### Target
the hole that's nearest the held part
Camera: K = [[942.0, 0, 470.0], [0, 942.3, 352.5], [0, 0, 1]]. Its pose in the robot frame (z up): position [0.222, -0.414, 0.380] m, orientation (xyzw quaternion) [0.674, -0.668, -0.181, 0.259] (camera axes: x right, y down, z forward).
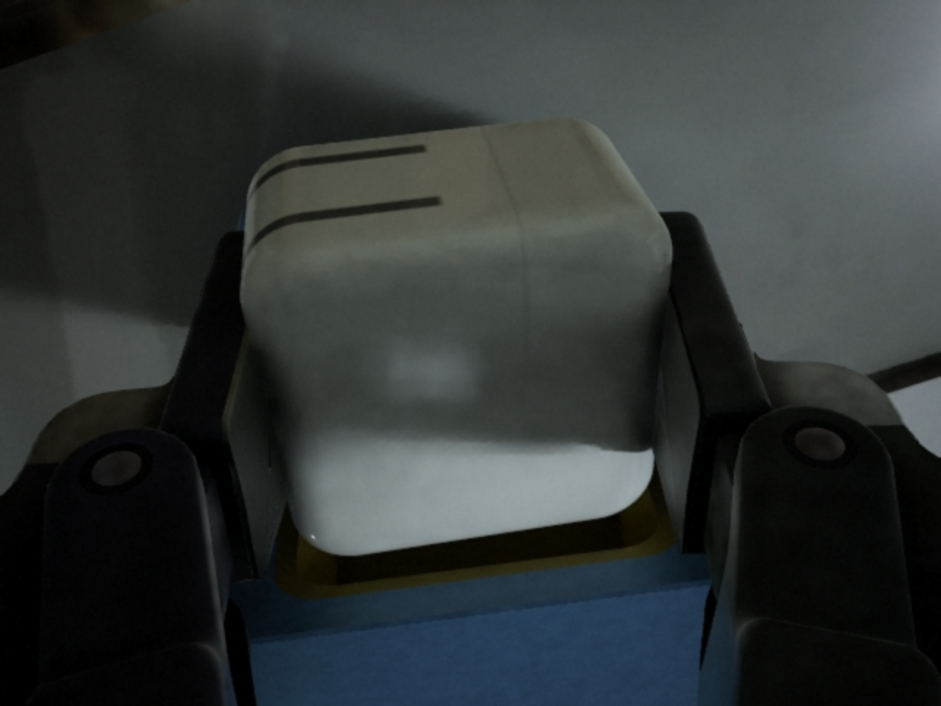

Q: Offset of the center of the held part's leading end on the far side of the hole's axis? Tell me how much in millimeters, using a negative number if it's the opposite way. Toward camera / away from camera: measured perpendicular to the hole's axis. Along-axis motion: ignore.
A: -1.6

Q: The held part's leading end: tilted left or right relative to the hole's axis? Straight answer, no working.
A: left

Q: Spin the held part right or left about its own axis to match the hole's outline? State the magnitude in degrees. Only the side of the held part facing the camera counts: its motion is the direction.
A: 4° left

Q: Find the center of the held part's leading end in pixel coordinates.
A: [466, 473]

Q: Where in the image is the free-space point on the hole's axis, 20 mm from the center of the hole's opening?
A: [456, 367]

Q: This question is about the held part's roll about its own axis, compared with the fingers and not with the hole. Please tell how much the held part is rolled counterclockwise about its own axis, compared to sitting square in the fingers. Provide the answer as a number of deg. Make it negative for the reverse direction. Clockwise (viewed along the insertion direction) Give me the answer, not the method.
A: 7

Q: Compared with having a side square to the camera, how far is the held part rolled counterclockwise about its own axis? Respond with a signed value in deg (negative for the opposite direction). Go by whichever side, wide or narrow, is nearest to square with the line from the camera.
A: 6

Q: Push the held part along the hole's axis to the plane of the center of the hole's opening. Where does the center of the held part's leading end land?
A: [468, 489]

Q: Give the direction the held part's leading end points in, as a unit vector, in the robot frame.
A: [-1.00, -0.10, -0.01]

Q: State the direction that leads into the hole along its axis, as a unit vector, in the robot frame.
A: [-0.99, -0.13, 0.00]

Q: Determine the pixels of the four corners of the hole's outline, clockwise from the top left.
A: [306, 429], [615, 390], [666, 542], [294, 590]

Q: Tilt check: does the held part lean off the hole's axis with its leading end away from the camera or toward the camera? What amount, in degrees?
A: 0°

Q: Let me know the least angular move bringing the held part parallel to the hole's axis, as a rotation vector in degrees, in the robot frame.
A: [0, 0, 2]

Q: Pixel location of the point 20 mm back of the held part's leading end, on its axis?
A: [457, 355]

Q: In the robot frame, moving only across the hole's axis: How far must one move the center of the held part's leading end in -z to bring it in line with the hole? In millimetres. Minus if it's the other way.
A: 1.6

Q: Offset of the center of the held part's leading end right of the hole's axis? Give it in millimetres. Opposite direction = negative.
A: -0.4
